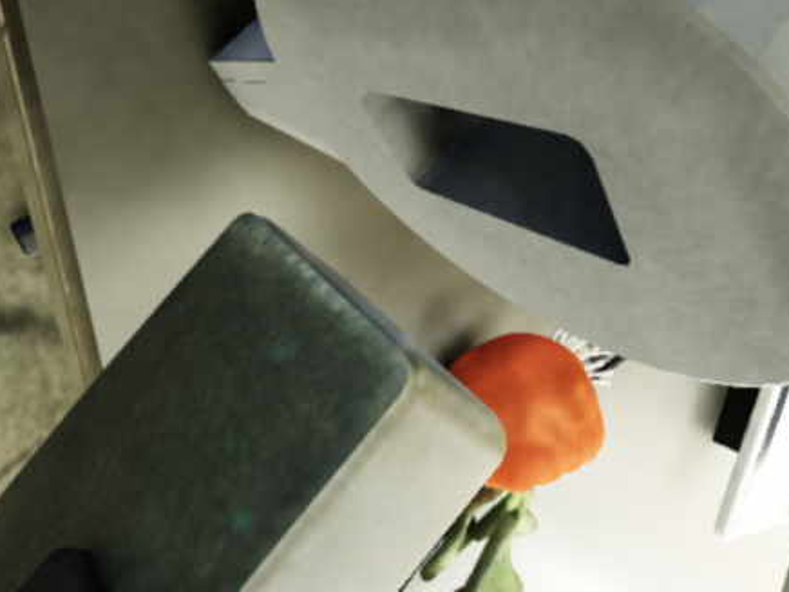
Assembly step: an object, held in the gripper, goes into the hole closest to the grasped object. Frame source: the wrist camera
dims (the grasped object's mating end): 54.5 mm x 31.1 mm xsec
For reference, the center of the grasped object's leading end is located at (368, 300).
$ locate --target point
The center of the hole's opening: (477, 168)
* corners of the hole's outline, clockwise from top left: (351, 86), (587, 139), (633, 270), (412, 185)
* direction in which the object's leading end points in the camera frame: [0.63, -0.77, 0.10]
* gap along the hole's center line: 36.5 mm
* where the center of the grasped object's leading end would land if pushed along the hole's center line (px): (495, 150)
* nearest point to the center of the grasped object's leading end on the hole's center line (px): (360, 306)
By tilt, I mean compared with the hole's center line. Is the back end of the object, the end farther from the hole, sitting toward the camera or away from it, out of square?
Away from it
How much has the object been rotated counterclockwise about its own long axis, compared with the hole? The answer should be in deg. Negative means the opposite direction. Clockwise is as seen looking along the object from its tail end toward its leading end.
-1.2
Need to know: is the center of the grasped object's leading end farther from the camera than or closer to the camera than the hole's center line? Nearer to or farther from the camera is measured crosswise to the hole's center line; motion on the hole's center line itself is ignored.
closer
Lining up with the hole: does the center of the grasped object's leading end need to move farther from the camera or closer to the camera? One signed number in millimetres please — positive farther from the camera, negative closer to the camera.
10.9
